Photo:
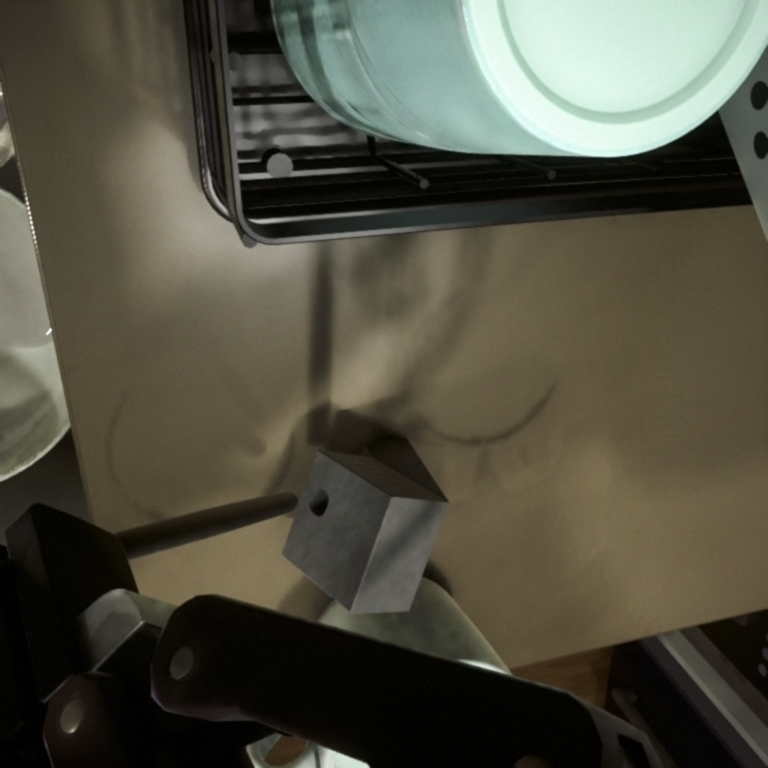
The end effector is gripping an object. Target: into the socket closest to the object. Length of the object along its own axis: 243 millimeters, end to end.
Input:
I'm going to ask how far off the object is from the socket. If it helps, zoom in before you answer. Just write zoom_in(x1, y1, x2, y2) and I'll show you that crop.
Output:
zoom_in(220, 440, 360, 580)
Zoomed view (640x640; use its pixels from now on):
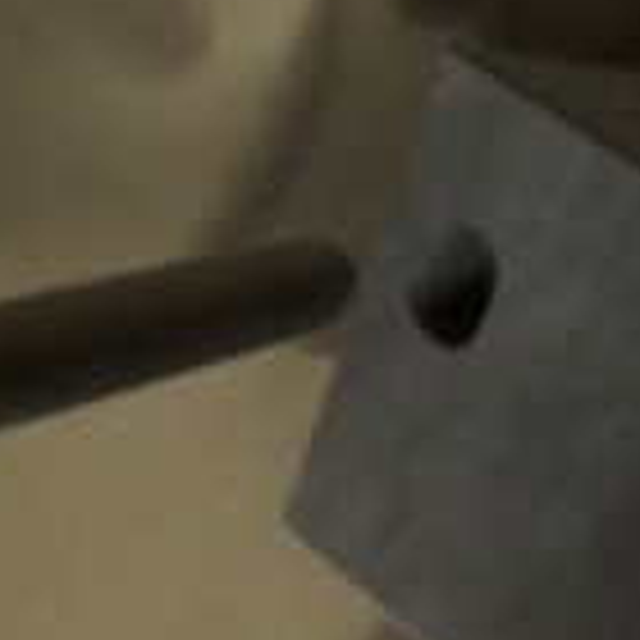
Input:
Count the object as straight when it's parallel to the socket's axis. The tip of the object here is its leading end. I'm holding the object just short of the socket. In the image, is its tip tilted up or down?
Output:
Up
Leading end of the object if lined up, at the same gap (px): (366, 275)
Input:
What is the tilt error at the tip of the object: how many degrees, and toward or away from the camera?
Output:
36° away from the camera
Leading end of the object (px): (313, 280)
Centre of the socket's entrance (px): (452, 283)
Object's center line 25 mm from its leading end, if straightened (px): (67, 259)
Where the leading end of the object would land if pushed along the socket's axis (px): (398, 287)
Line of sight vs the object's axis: 16°
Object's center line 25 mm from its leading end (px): (225, 304)
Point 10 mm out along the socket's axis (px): (361, 275)
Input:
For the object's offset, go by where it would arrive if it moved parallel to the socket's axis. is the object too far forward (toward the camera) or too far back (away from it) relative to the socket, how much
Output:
too far back, 7 mm
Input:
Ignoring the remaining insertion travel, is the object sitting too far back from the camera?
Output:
Yes.
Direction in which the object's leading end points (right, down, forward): [0.15, 0.08, 0.99]
